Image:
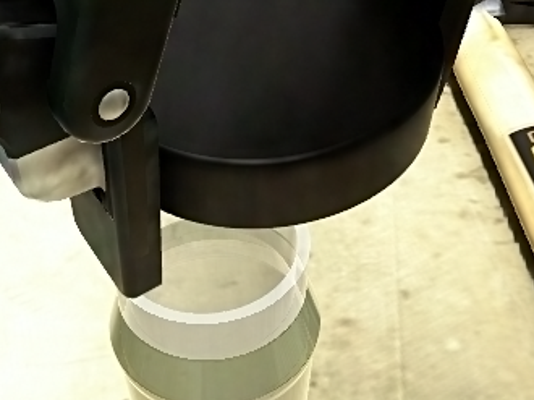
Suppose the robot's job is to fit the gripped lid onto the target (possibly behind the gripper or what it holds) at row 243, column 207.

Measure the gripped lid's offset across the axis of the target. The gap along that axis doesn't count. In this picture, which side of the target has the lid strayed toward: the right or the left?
It has strayed toward the right.

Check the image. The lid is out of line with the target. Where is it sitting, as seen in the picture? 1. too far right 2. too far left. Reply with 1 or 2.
1

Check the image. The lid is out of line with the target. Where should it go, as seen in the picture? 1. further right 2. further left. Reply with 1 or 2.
2

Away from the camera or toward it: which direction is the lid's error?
Toward the camera.

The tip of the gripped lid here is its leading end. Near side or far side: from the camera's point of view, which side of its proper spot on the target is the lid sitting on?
Near side

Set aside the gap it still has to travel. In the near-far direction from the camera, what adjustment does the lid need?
Move it farther from the camera.
